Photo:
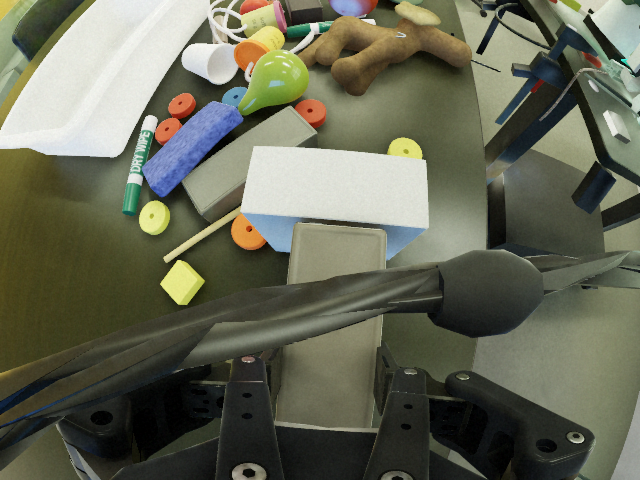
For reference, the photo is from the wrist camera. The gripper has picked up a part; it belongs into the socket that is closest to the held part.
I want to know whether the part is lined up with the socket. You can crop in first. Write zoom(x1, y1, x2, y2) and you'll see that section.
zoom(230, 170, 530, 470)
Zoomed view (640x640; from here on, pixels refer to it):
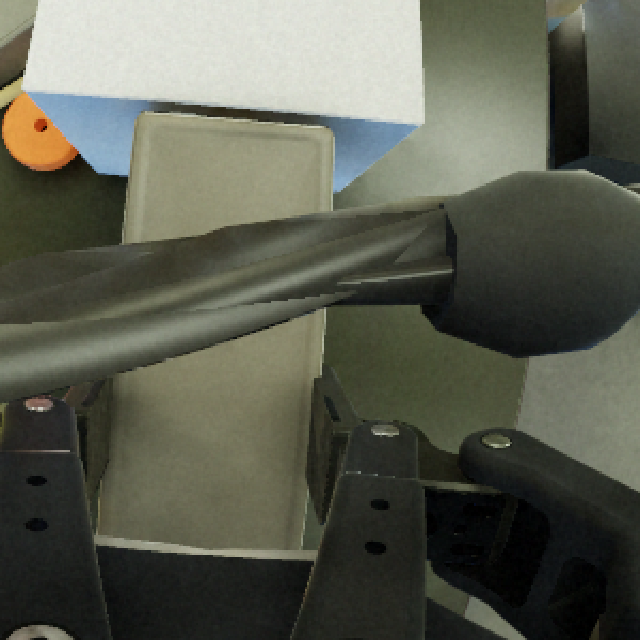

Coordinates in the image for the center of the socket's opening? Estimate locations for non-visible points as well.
[232, 133]

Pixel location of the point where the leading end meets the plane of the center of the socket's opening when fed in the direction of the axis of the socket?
[233, 117]

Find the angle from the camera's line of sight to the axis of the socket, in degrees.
75°

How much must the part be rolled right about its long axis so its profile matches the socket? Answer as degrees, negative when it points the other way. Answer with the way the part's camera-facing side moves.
-1

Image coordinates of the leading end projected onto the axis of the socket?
[231, 148]

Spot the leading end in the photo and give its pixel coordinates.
[232, 134]

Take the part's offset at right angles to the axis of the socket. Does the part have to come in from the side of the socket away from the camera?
No

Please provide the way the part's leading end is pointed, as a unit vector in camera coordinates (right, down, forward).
[0.09, -0.97, 0.24]

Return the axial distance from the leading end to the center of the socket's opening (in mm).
4.4 mm
